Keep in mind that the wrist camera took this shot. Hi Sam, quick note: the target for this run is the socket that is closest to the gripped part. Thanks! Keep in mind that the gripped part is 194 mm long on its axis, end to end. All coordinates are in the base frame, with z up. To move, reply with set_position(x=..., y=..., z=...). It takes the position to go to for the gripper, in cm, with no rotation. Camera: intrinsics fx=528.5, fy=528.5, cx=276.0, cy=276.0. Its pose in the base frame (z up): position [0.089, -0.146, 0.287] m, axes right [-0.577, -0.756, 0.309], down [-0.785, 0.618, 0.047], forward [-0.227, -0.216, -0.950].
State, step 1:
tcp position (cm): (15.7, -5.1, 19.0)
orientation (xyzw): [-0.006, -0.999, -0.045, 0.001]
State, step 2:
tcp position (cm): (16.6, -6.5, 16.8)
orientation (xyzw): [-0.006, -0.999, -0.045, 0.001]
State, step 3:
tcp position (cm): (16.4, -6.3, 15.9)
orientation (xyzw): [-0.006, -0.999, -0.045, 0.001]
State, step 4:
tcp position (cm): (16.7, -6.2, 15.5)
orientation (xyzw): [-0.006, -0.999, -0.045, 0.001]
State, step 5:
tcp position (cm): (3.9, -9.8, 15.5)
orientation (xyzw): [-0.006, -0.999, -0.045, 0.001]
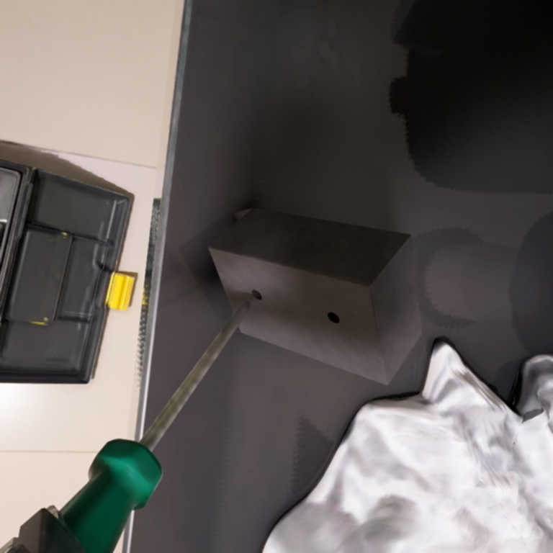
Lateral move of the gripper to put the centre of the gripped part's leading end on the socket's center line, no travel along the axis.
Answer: set_position(x=3.9, y=-9.8, z=15.5)
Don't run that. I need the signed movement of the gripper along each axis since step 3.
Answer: (-12.5, -3.5, -0.4)
